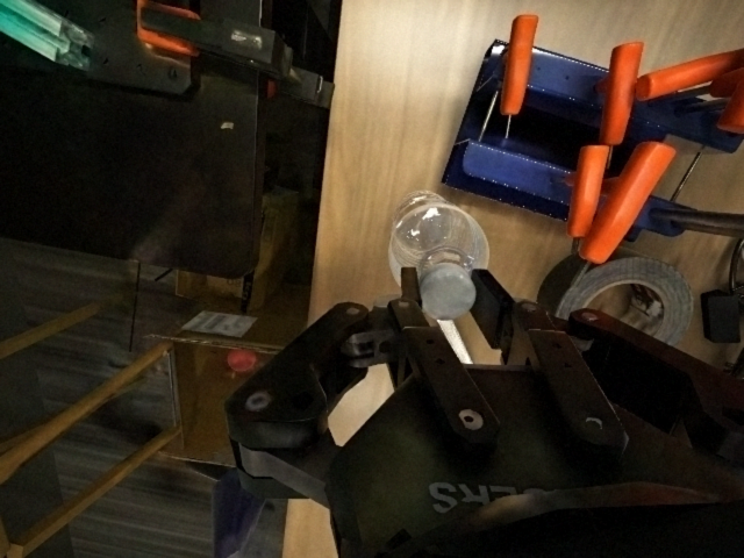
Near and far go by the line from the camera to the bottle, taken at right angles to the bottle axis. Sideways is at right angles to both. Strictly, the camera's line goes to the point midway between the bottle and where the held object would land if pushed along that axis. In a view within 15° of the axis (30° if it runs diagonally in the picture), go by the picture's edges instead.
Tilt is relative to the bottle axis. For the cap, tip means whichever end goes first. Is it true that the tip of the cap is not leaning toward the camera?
No
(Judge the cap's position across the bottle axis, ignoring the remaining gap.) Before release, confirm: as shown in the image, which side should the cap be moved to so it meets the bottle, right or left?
Right
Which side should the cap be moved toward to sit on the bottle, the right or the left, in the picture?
right
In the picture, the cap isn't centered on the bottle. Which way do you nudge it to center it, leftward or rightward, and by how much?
Rightward, 4 mm
